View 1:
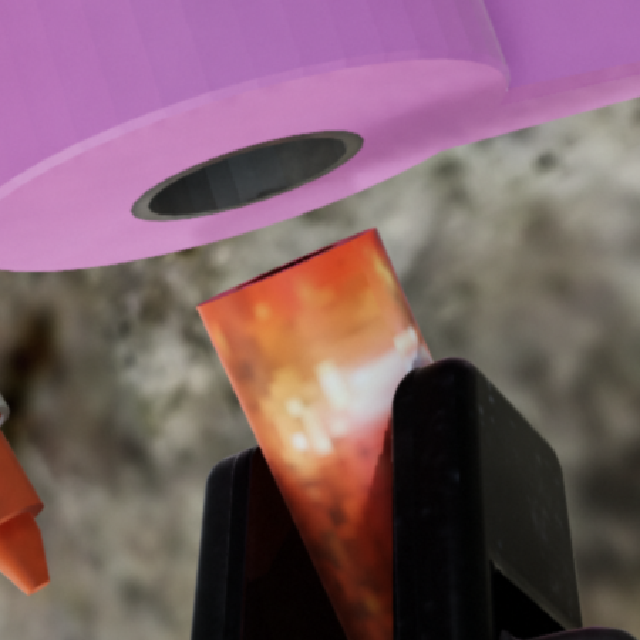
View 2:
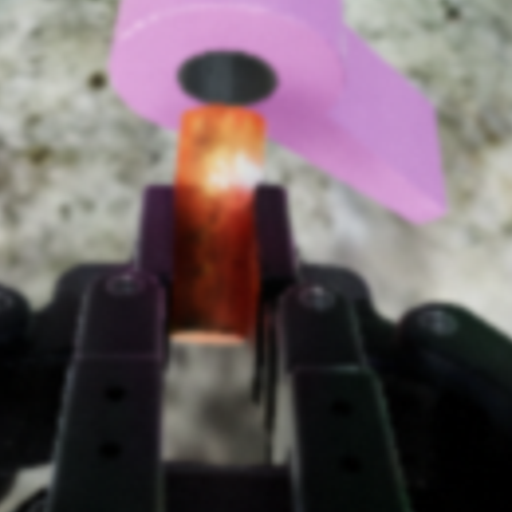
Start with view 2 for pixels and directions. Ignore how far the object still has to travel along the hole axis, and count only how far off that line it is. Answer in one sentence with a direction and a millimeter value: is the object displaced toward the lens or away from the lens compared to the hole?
It is displaced 1.9 mm away from the lens.
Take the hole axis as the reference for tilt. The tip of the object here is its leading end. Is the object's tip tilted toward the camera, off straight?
Yes.
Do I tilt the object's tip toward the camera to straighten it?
No.
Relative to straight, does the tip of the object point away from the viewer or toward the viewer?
toward
